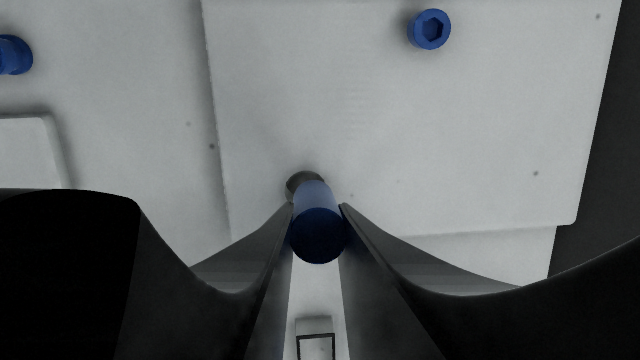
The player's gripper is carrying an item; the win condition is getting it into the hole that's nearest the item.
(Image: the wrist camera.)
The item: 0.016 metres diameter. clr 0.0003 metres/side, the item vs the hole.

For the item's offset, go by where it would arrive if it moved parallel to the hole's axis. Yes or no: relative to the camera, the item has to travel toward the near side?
Yes
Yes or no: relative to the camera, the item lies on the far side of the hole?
Yes
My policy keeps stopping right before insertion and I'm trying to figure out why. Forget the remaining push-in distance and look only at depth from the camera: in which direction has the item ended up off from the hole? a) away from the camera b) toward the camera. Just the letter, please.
a
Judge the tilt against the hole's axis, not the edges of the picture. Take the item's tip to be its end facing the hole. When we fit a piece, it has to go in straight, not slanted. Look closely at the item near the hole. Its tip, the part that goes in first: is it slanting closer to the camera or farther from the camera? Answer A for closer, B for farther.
B
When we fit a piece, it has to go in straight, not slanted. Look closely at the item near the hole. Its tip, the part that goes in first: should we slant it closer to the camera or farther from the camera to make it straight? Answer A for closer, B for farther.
A
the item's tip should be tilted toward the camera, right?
yes
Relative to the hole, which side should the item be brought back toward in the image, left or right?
Left
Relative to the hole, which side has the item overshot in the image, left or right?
Right
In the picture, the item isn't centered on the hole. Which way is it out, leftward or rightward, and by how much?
Rightward, 3 mm
